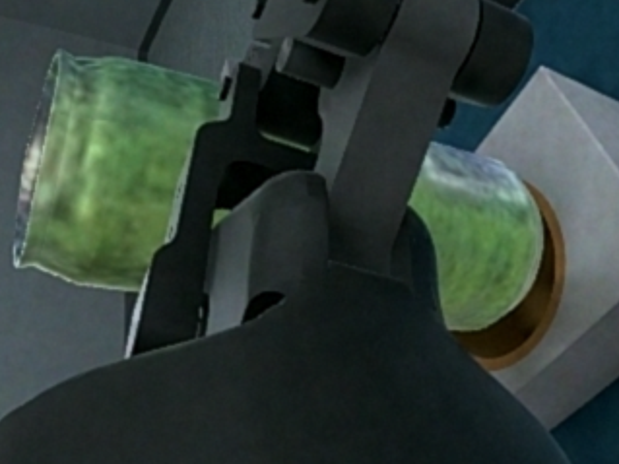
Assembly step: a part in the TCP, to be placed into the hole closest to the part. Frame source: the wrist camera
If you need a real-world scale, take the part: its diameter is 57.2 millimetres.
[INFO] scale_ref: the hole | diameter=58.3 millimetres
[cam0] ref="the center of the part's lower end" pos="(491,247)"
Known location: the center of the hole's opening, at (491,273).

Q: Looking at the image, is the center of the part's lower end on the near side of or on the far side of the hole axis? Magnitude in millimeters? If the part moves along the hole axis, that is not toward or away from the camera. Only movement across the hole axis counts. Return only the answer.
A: 0 mm
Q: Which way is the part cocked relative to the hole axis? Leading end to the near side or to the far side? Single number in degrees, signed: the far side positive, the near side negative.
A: 1
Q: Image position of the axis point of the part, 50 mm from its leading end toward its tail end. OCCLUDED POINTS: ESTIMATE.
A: (369,224)
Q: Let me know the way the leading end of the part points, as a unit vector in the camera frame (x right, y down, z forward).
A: [0.84, 0.18, 0.51]
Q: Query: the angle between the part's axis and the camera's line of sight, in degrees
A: 46 degrees
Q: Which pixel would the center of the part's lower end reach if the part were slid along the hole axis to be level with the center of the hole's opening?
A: (496,248)
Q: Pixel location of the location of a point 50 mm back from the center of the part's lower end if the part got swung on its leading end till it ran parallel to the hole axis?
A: (368,224)
